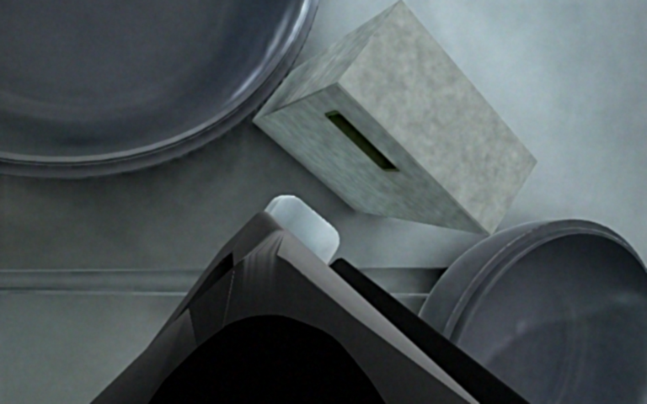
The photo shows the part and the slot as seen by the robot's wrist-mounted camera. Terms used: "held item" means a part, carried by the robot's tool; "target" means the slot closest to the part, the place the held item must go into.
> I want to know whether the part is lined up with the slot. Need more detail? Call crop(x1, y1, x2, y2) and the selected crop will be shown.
crop(220, 90, 410, 280)
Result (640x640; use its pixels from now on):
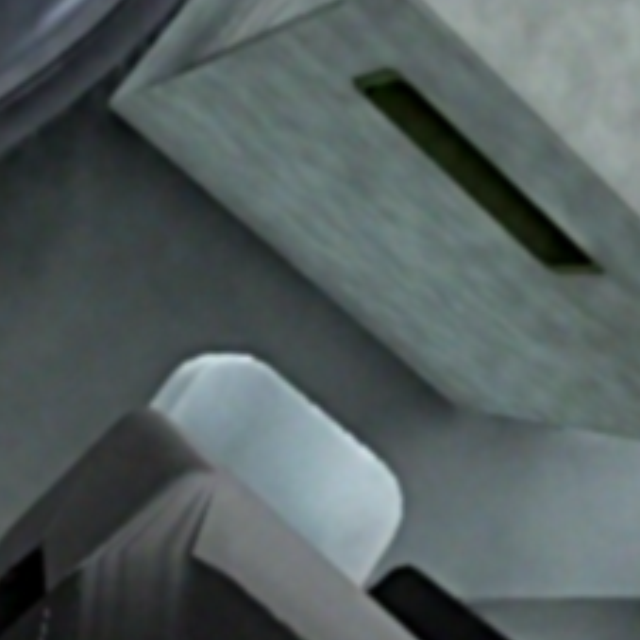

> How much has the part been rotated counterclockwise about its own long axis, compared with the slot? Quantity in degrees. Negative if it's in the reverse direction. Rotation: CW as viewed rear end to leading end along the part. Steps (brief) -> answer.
Across its leading end, its midline runs from (223, 340) to (396, 483)
Matched to the slot, that would run from (222, 340) to (397, 484)
So it's rolled about 1° clockwise
=> -1

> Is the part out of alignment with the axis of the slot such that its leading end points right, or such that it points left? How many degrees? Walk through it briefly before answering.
Leading end at (312, 414)
10 mm back along its center line: (236, 527)
If it were straight, that would be at (231, 526)
The difference has a component of 4.5 px right
At about 14.03 px/mm, that's 4.5 / 14.03 = 0.3 mm
Its rear end leans asin(0.3 / 10) = 2° that way, so its leading end points left
=> left, 2 degrees

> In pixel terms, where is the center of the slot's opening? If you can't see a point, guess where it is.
(478, 177)

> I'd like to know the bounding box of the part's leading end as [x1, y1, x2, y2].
[207, 339, 416, 486]

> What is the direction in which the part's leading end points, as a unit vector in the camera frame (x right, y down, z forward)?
[0.54, -0.80, 0.28]

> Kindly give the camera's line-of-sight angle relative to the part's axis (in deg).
76 degrees

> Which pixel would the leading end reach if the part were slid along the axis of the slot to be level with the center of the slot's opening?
(483, 179)

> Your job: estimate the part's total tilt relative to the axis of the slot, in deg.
5 degrees
